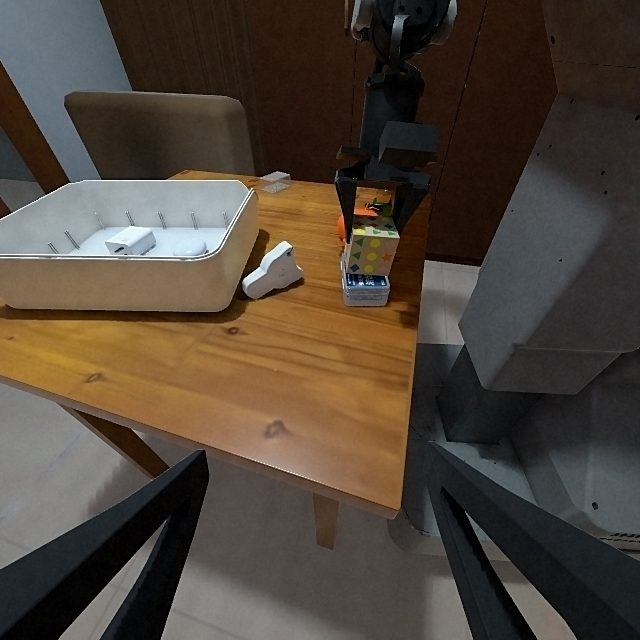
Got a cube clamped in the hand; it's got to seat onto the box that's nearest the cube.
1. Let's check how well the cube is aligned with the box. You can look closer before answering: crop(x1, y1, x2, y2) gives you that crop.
crop(320, 190, 440, 310)
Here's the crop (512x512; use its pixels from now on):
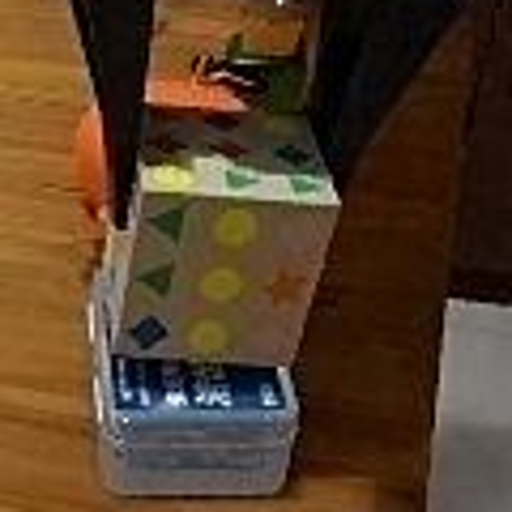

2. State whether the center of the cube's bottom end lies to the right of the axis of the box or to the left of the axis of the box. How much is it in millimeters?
Right, 0.4 mm

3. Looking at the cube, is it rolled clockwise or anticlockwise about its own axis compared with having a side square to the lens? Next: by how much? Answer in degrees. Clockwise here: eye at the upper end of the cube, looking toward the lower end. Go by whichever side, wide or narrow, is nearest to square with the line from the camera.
Anticlockwise, 13°

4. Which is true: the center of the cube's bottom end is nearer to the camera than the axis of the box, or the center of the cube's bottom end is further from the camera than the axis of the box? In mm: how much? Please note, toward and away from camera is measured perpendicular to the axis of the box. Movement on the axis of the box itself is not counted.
Unclear from this view: somewhere between 4.0 mm nearer and 7.0 mm further. I'd look again from closer, or from another side.

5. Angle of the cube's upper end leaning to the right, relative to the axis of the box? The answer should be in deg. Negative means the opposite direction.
+5

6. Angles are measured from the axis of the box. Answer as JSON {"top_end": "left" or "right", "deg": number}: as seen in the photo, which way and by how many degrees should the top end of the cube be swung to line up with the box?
{"top_end": "left", "deg": 5}

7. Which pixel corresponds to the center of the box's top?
(189, 335)

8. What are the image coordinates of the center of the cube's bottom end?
(192, 312)

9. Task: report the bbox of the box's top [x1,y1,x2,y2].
[91, 262, 303, 420]

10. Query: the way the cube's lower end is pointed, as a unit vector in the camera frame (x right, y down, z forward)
[-0.08, 0.71, 0.70]

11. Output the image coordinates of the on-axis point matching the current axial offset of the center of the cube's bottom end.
(191, 312)

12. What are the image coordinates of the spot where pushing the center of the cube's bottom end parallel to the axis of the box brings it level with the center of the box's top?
(190, 334)
